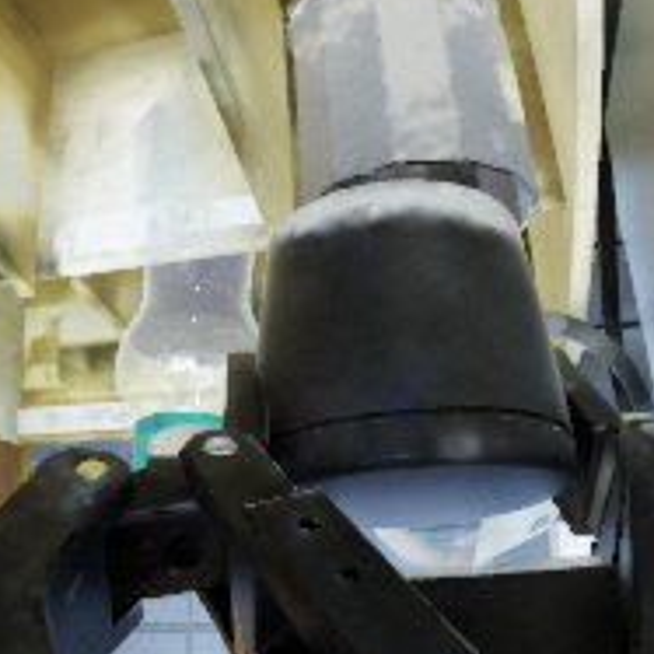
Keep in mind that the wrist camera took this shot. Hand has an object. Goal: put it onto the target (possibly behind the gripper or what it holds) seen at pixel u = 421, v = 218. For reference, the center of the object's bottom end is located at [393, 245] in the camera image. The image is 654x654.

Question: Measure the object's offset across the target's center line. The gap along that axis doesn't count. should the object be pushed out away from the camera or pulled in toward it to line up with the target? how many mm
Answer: pushed out away from the camera, 3.6 mm

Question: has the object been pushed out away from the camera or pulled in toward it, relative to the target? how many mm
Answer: pulled in toward the camera, 3.6 mm

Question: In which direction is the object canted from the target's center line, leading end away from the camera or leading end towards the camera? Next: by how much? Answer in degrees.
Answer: Away, 3°

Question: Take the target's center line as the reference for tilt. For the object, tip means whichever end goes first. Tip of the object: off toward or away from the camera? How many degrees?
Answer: Away, 3°
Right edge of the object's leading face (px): [517, 233]
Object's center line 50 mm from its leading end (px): [410, 495]
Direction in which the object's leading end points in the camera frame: [0.02, -0.91, 0.42]
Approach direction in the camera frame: [0.00, -0.93, 0.37]
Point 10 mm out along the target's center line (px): [426, 263]
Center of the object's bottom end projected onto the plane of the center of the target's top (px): [390, 214]
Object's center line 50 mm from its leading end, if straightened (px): [412, 497]
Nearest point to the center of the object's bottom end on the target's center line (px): [424, 249]
